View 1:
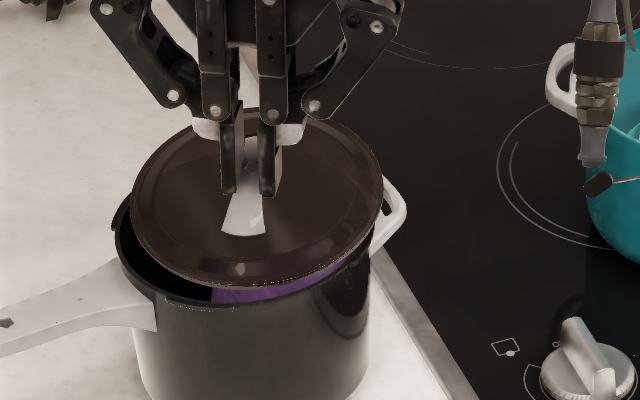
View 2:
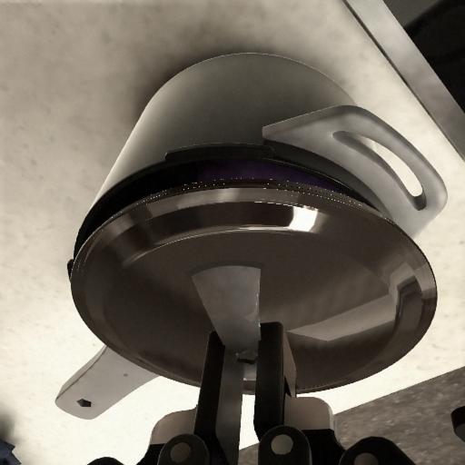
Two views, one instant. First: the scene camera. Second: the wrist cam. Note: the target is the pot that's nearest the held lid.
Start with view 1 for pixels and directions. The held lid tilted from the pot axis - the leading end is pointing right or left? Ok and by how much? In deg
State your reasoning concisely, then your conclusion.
Leading end at [257, 201]
20 mm back along its center line: [252, 168]
If it were straight, that would be at [253, 164]
The difference has a component of 1.5 px left
At about 2.29 px/mm, that's 1.5 / 2.29 = 0.7 mm
Its rear end leans asin(0.7 / 20) = 2° that way, so its leading end points right
Answer: 2° right
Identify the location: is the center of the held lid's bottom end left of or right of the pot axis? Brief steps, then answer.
Leading end at [257, 201], pot at [242, 224]
Gap along the axis ≈ 8.9 mm
Pushed straight on, it lands at [259, 217]
Its miss has a component of 17.2 px right
Scale that way ≈ 2.26 px/mm
Offset = 17.2 / 2.26 = 7.6 mm
Answer: Right
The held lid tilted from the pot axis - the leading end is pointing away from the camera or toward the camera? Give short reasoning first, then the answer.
Leading end at [257, 201]
20 mm back along its center line: [252, 168]
If it were straight, that would be at [253, 164]
The difference has a component of 3.4 px toward the camera
At about 1.33 px/mm, that's 3.4 / 1.33 = 2.6 mm
Its rear end leans asin(2.6 / 20) = 7° that way, so its leading end points away from the camera
Answer: Away
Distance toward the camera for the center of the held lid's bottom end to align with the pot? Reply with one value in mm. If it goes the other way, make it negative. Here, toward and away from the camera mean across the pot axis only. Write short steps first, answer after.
View 1: leading end at [257, 201], pot at [242, 224]
View 2: leading end at [251, 301], pot at [237, 294]
Let g be the gap along the axis, d the offset away from view 1's camera, and s the offset to the right in view 1
s ≈ 7.6 mm
In view 1 it looks 9.3 mm out along the axis: 0.8 g + 0.6 d = 9.3
In view 2 it looks 1.7 mm out along the axis: 0.74 g - 0.57 d - 0.36 s = 1.7
Solving: g = 8.8 mm, d = 3.7 mm
Answer: +3.7
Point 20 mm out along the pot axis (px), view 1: [238, 187]
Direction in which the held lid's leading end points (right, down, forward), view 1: [0.08, 0.72, 0.69]
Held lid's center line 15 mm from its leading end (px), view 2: [249, 342]
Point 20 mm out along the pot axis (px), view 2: [232, 341]
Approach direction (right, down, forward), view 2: [0.09, -0.65, 0.75]
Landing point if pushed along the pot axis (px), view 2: [253, 281]
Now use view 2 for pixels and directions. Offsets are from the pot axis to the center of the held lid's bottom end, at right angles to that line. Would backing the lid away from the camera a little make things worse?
No
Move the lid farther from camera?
Yes
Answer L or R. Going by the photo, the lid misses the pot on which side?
R
